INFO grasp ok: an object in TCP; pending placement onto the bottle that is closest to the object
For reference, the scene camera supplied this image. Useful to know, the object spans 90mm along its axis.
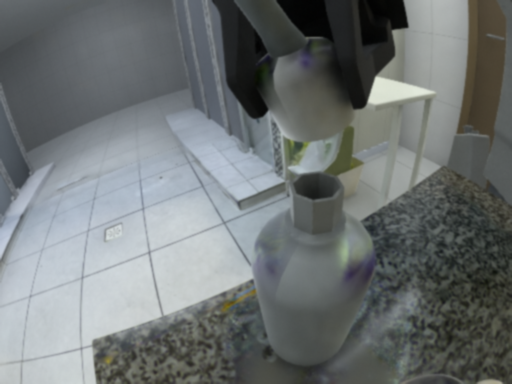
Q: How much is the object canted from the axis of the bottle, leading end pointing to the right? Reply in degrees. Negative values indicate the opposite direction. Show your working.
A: Leading end at (317, 114)
30 mm back along its center line: (277, 23)
If it were straight, that would be at (310, 14)
The difference has a component of 32.1 px to the left
At about 3.85 px/mm, that's 32.1 / 3.85 = 8.3 mm
Its rear end leans asin(8.3 / 30) = 16° that way, so its leading end points to the right
Answer: 16
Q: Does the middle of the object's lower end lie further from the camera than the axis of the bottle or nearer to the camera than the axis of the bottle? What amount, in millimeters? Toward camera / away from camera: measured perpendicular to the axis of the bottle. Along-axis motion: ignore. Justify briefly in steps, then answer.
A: Leading end at (317, 114), bottle at (316, 185)
Gap along the axis ≈ 26.0 mm
Pushed straight on, it lands at (317, 184)
Its miss has a component of 0.5 px further from the camera
Scale that way ≈ 1.58 px/mm
Offset = 0.5 / 1.58 = 0.3 mm
Answer: 0.3 mm further
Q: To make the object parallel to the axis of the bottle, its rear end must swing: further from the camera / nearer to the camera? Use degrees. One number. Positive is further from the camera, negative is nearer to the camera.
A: 18
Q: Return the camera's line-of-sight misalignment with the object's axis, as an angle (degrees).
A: 56
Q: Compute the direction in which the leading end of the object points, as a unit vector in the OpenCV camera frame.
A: [0.44, 0.58, 0.68]
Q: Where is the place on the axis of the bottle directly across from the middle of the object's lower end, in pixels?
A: (316, 114)
